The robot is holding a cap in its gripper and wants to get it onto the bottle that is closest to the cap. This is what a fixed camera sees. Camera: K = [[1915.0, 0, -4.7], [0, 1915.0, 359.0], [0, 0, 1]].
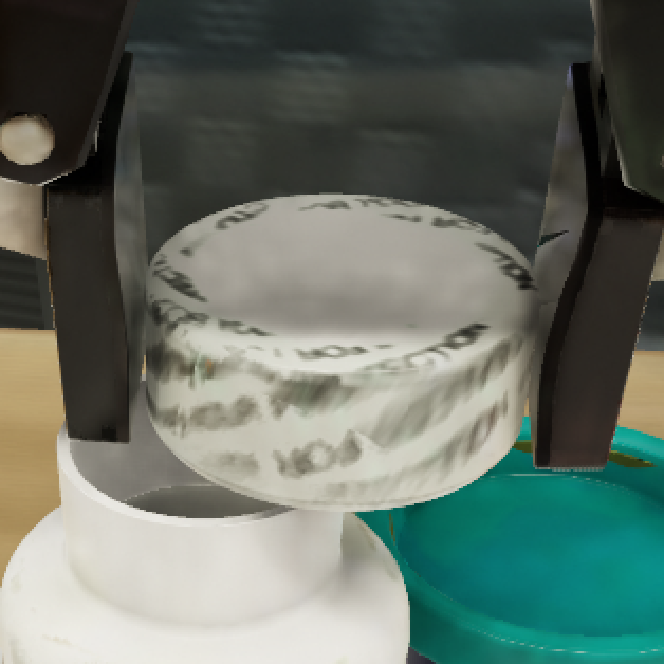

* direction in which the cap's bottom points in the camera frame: [0.04, 0.86, 0.50]
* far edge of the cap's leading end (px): x=326, y=324
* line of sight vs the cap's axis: 58 degrees
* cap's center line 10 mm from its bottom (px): x=334, y=331
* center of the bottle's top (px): x=202, y=440
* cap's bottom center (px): x=329, y=414

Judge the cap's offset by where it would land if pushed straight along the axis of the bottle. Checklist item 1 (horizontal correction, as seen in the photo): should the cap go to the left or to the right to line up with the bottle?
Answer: Left

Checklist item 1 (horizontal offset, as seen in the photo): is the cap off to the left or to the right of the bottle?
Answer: Right
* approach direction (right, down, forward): [0.05, 0.86, 0.50]
